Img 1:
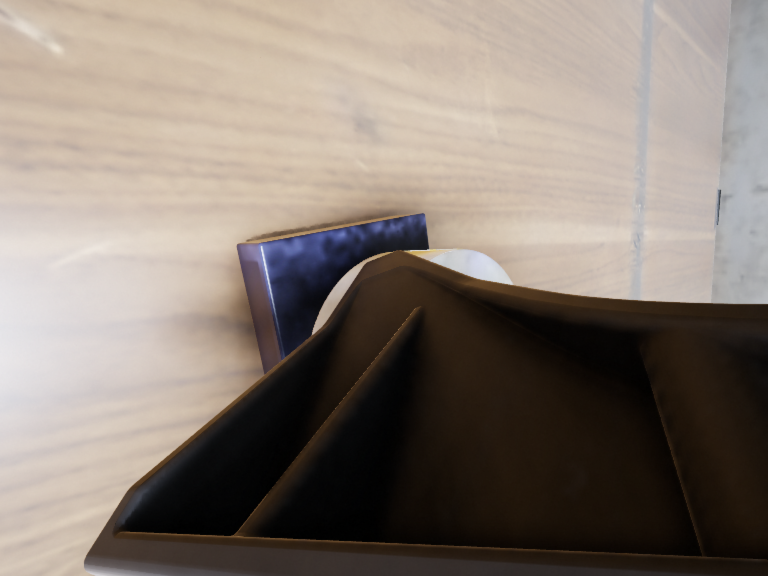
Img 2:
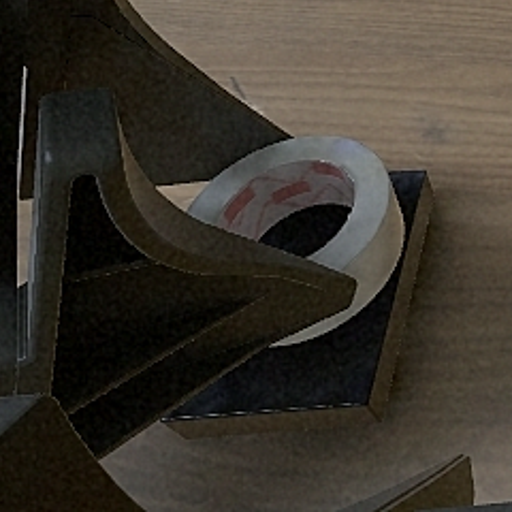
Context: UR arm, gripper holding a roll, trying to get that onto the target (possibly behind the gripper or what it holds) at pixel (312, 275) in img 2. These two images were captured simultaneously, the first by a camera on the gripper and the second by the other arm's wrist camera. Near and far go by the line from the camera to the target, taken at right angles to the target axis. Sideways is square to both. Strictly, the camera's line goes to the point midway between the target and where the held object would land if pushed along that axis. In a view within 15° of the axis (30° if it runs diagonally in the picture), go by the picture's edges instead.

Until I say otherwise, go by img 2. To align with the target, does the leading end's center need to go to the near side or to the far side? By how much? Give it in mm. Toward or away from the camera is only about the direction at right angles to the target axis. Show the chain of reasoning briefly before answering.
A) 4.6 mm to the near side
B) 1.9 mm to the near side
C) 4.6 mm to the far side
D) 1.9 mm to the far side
Img 2: leading end at (309, 253), target at (312, 275)
Img 1: leading end at (395, 354), target at (375, 358)
Let g be the gap along the axis, d the offset away from img 2's camera, and s the offset to the right in img 2
s ≈ 3.2 mm
In img 2 it looks 7.5 mm out along the axis: 0.58 g + 0.81 d - 0.01 s = 7.5
In img 1 it looks 5.8 mm out along the axis: 0.65 g - 0.74 d + 0.17 s = 5.8
Solving: g = 10.3 mm, d = 1.9 mm
=> B
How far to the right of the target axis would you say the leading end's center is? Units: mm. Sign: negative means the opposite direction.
3.2
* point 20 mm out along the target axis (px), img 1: (415, 372)
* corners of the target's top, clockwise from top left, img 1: (257, 242), (426, 211), (453, 435), (316, 528)
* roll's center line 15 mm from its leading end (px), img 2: (298, 231)
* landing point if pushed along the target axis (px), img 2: (318, 266)
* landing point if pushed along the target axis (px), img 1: (376, 348)
